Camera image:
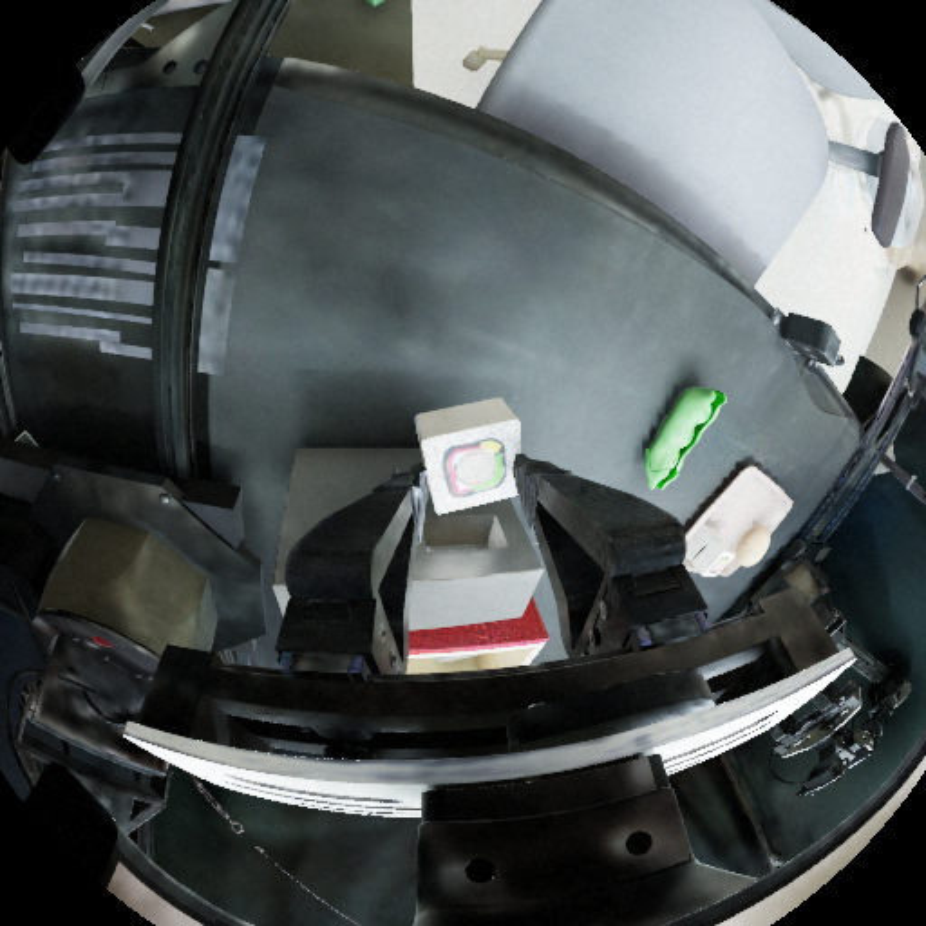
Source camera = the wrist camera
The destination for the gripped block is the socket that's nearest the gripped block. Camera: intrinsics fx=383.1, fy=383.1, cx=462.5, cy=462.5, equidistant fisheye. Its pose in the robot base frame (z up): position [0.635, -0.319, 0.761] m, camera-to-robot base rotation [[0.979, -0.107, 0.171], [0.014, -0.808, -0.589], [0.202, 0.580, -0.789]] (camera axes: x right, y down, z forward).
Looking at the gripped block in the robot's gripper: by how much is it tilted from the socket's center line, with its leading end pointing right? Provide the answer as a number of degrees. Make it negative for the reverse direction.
14
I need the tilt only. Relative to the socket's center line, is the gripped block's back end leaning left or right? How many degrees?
Left, 14 deg
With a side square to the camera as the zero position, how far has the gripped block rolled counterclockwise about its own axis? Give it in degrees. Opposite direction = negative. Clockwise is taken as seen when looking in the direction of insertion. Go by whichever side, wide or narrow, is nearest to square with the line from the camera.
11
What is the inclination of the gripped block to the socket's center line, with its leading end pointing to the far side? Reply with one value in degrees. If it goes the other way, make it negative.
3
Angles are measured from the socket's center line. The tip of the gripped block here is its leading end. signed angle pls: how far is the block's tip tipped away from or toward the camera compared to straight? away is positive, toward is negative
+3°
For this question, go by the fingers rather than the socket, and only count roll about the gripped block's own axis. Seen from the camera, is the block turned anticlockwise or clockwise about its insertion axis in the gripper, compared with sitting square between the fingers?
Anticlockwise
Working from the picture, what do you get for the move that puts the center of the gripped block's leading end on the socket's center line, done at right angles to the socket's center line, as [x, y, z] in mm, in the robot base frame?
[-0.2, 0.0, -0.2]
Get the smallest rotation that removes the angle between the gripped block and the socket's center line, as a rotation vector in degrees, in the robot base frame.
[2, 0, -14]
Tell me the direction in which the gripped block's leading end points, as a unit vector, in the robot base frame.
[0.11, -0.99, 0.04]
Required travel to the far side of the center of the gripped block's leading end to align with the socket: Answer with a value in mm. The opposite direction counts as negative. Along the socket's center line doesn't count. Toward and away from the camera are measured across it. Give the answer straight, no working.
0.1
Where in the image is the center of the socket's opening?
(463, 532)
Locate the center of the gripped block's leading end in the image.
(473, 490)
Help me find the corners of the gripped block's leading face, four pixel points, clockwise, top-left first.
(428, 485), (506, 468), (521, 494), (436, 515)
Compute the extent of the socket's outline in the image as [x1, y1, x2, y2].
[419, 513, 509, 553]
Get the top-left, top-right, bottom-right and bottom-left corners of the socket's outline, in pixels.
(419, 517), (495, 513), (509, 547), (427, 553)
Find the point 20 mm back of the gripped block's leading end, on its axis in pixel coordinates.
(469, 451)
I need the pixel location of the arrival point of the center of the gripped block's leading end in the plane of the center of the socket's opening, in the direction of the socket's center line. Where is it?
(464, 532)
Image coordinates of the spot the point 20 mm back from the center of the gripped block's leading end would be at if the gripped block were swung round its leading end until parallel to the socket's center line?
(482, 452)
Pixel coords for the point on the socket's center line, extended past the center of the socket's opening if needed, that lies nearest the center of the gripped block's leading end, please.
(473, 490)
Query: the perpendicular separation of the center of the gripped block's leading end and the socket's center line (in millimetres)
0.2 mm
